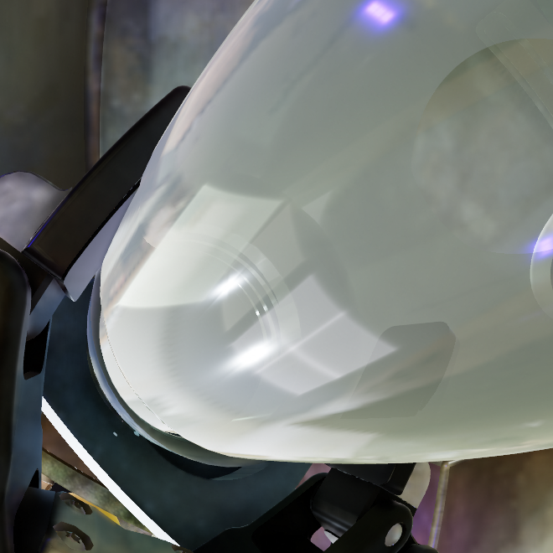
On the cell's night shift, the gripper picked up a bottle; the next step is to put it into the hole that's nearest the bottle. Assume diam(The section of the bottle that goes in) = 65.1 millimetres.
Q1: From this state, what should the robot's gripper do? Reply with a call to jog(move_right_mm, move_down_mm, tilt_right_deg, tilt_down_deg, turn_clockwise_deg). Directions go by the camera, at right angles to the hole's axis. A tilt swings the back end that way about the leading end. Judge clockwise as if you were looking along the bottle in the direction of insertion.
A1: jog(16.1, 8.0, -3, -5, 0)
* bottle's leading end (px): (184, 347)
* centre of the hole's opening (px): (223, 381)
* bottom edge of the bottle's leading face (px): (175, 446)
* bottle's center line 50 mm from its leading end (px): (283, 294)
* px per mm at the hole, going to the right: 2.7
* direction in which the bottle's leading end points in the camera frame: [-0.53, 0.30, 0.79]
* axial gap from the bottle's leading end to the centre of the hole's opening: 4 mm
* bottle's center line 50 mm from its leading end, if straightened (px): (274, 271)
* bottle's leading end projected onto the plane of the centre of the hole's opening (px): (179, 350)
